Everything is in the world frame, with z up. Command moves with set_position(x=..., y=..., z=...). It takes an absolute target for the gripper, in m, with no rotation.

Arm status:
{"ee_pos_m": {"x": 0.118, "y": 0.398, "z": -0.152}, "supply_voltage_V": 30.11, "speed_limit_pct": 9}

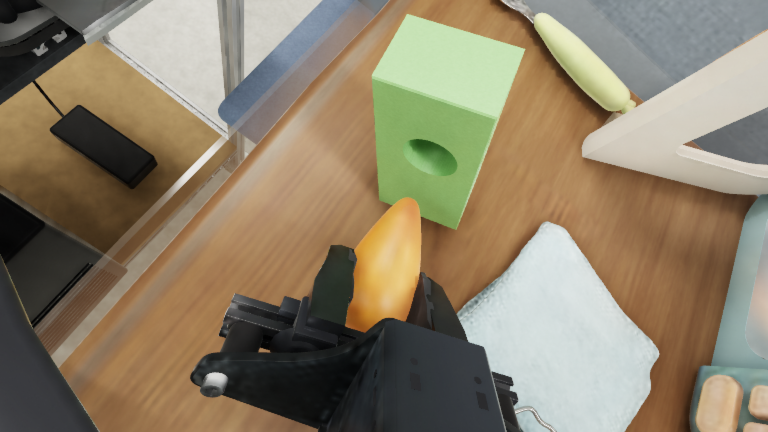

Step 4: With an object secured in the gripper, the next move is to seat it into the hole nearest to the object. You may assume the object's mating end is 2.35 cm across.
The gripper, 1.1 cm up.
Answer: set_position(x=0.118, y=0.398, z=-0.141)
